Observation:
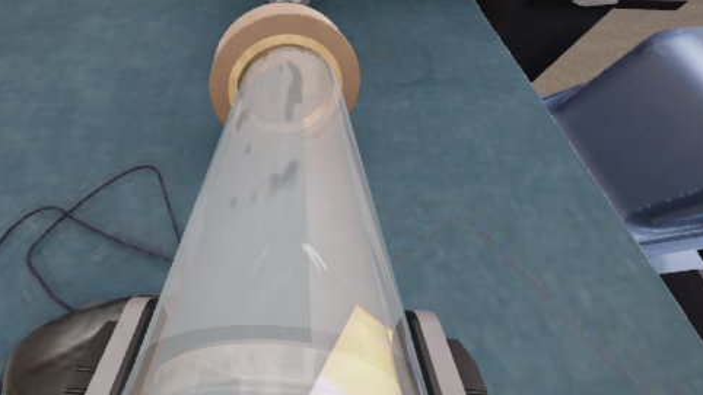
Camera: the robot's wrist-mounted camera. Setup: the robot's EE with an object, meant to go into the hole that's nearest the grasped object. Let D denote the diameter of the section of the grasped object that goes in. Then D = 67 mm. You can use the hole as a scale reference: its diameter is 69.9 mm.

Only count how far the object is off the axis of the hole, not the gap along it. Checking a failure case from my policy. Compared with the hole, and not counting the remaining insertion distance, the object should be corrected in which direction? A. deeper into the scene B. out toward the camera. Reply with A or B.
A
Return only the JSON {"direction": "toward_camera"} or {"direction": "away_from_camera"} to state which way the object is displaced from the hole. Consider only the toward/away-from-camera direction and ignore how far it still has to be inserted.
{"direction": "toward_camera"}
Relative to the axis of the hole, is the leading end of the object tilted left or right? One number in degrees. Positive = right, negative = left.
7
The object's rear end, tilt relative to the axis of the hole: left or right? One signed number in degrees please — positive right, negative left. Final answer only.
-7
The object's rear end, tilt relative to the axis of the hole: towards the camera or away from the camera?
towards
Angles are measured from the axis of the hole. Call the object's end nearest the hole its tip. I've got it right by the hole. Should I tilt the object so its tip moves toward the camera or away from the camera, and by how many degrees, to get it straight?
Tip toward the camera, 2°
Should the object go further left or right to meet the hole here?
left
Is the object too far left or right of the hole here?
right
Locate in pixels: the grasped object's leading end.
(289, 95)
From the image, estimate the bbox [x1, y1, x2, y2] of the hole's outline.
[236, 43, 333, 133]
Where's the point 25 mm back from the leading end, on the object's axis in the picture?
(289, 113)
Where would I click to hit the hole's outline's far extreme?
(295, 131)
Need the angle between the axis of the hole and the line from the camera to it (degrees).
26
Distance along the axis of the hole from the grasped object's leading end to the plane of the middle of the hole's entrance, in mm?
13.3 mm
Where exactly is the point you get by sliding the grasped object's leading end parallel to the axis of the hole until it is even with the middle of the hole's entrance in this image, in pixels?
(287, 86)
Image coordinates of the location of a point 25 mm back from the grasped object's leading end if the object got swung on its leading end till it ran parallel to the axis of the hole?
(294, 113)
